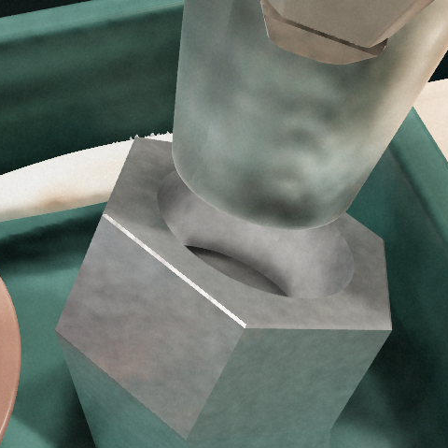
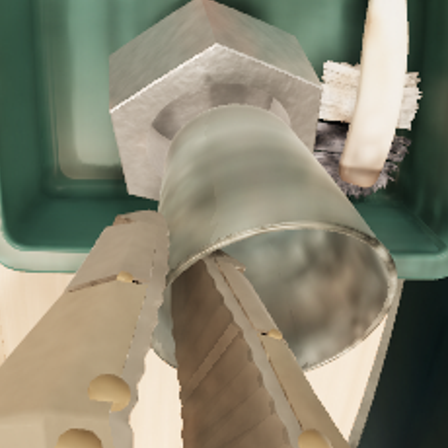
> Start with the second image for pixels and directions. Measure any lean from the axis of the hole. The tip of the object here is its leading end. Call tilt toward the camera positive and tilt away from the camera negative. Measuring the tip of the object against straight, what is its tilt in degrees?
-8°

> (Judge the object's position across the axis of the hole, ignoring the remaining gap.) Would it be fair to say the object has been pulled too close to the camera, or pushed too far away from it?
pulled

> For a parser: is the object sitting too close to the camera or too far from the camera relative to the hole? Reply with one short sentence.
It is too close to the camera.

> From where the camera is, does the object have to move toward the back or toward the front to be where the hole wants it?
back

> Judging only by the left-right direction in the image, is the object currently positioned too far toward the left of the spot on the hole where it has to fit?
No

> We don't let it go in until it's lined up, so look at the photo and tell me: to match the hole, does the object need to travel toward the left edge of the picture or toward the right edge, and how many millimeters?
Toward the left edge, 3.1 mm

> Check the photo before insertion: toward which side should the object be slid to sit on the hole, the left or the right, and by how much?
The left, 3.1 mm
